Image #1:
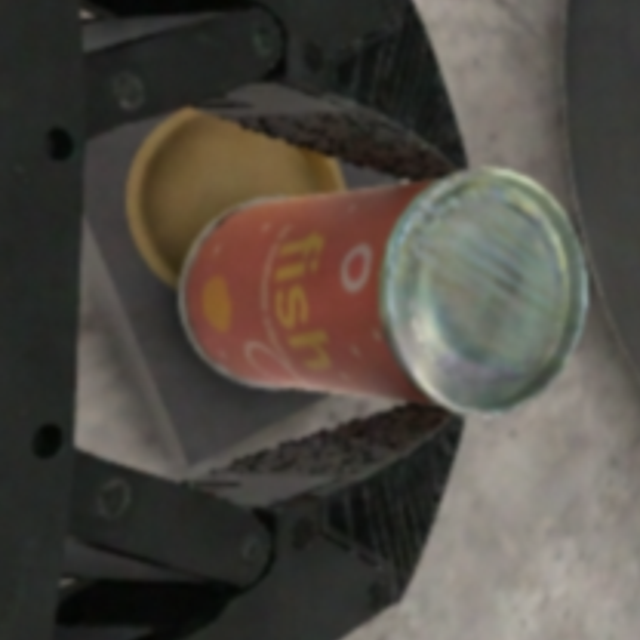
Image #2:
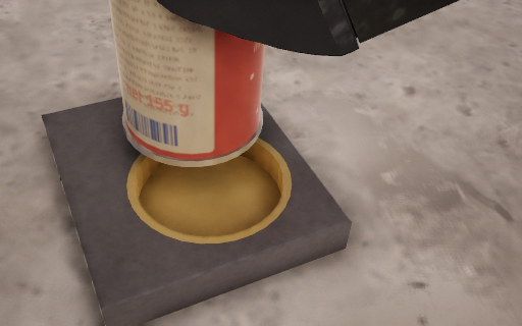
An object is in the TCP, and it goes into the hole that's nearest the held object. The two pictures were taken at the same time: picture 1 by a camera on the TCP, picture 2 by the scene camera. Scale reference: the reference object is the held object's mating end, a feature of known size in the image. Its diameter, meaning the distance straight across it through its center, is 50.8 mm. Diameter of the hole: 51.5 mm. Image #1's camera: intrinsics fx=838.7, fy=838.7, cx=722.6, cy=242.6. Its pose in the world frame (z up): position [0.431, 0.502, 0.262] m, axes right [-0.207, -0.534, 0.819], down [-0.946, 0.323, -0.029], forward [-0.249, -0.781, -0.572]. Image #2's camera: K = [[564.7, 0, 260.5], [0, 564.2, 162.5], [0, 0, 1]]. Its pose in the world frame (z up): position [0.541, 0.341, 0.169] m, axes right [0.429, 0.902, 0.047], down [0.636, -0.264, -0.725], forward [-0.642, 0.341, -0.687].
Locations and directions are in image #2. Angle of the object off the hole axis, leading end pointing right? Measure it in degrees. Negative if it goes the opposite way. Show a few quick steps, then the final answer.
Leading end at (193, 119)
30 mm back along its center line: (191, 49)
If it were straight, that would be at (190, 49)
The difference has a component of 1.0 px right
At about 3.03 px/mm, that's 1.0 / 3.03 = 0.3 mm
Its back end leans asin(0.3 / 30) = 1° that way, so its leading end points left
Answer: -1
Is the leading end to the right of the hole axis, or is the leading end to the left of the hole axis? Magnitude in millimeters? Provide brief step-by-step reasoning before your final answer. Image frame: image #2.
Leading end at (193, 119), hole at (210, 179)
Gap along the axis ≈ 7.8 mm
Pushed straight in, it lands at (194, 135)
Its miss has a component of 14.3 px left
Scale that way ≈ 2.76 px/mm
Offset = 14.3 / 2.76 = 5.2 mm
Answer: 5.2 mm left
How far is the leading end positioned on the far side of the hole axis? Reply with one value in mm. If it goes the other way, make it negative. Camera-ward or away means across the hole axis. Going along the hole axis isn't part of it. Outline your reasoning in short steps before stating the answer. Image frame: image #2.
Image #2: leading end at (193, 119), hole at (210, 179)
Image #1: leading end at (283, 292), hole at (248, 204)
Let g be the gap along the axis, d the offset away from image #2's camera, and s the offset to the right in image #2
s ≈ -5.2 mm
In image #2 it looks 22.1 mm out along the axis: 0.71 g + 0.71 d + 0.01 s = 22.1
In image #1 it looks 24.0 mm across the axis (down is positive): 0.99 d - 0.17 s = 24.0
Solving: g = 7.9 mm, d = 23.3 mm
Answer: 23.3
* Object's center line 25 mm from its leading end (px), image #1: (334, 291)
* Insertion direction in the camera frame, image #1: [-0.82, 0.03, 0.57]
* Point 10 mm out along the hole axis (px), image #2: (209, 158)
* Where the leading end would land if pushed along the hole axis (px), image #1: (268, 291)
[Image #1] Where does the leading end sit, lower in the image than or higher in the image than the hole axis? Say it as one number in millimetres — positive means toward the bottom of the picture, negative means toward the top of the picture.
23.8
